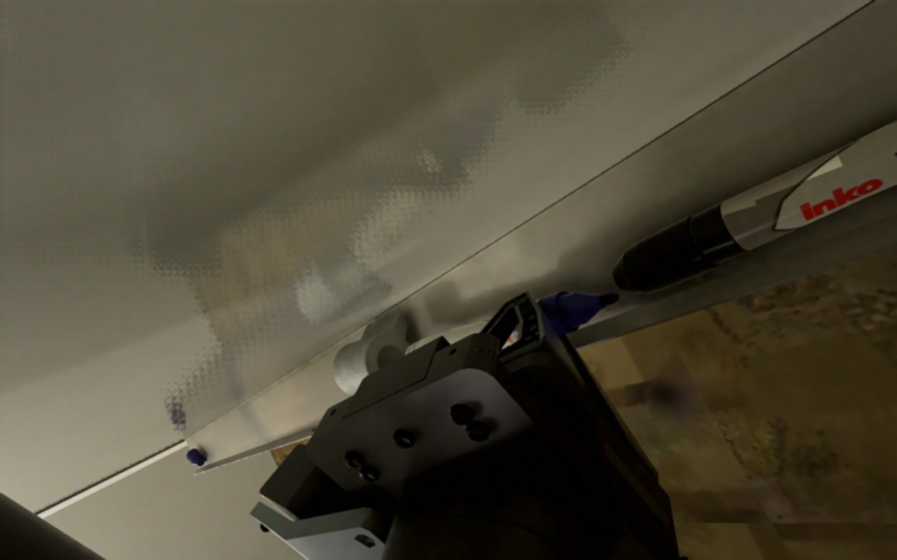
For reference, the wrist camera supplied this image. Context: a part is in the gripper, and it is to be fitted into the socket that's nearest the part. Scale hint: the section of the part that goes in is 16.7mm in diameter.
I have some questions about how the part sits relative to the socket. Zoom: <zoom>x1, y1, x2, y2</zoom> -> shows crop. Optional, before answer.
<zoom>340, 290, 440, 390</zoom>
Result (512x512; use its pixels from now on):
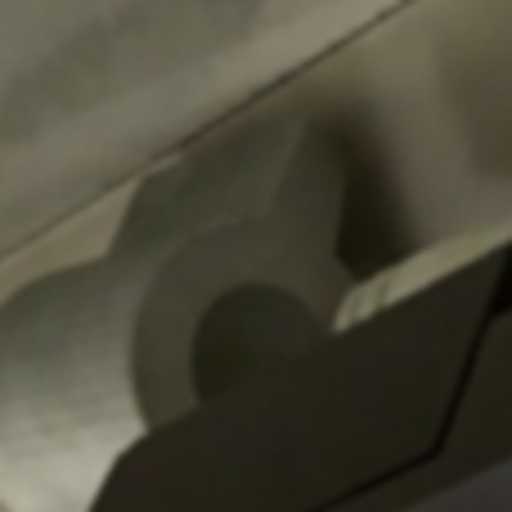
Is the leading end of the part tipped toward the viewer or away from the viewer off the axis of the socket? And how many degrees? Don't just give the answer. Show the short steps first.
If it were straight, the part would be seen about 37° from end-on
It's seen about 39° from end-on
Its rear end leans 39 - 37 = 2° away from the viewer, so its leading end points toward the viewer
Answer: 2° toward
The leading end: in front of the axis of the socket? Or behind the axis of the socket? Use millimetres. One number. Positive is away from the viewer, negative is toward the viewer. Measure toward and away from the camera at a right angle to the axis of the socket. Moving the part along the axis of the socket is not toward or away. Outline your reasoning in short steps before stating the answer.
Leading end at (381, 339), socket at (262, 365)
Gap along the axis ≈ 16.4 mm
Pushed straight in, it lands at (298, 358)
Its miss has a component of 36.3 px away from the viewer
Scale that way ≈ 7.36 px/mm
Offset = 36.3 / 7.36 = 4.9 mm
Answer: 4.9
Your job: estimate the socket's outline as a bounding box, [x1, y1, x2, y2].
[190, 282, 331, 449]
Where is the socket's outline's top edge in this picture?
(246, 283)
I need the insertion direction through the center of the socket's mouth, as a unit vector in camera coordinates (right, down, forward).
[-0.64, 0.24, 0.73]
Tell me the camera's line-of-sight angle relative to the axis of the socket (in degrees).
34
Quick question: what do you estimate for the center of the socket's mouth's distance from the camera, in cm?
28.8 cm
